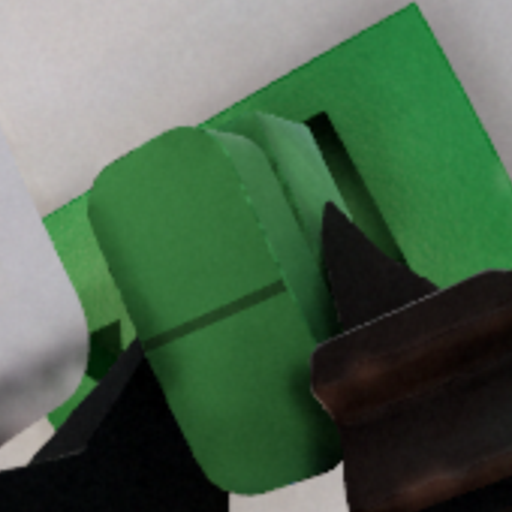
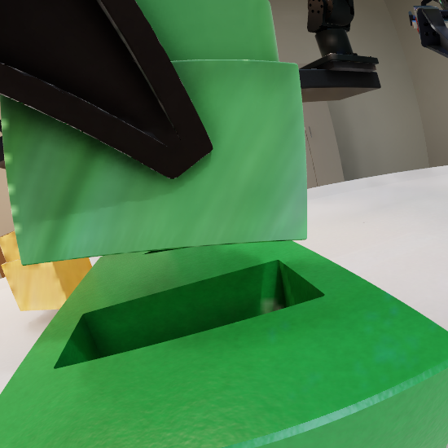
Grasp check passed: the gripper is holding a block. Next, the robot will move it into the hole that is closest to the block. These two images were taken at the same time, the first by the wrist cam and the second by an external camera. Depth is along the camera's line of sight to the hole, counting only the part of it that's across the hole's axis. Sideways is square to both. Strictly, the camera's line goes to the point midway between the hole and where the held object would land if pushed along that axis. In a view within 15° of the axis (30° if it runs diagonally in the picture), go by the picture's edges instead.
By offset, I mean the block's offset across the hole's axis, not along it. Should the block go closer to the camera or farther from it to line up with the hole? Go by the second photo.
Closer
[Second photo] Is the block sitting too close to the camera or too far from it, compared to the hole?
Too far
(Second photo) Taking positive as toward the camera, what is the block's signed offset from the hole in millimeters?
-3.3 mm
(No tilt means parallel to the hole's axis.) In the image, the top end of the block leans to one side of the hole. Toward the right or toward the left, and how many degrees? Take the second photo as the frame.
Toward the right, 11°
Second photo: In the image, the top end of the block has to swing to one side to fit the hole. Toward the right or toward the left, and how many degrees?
Toward the left, 11°
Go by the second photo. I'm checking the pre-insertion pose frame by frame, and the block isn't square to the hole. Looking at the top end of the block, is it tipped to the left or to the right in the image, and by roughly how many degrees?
To the right, about 11°
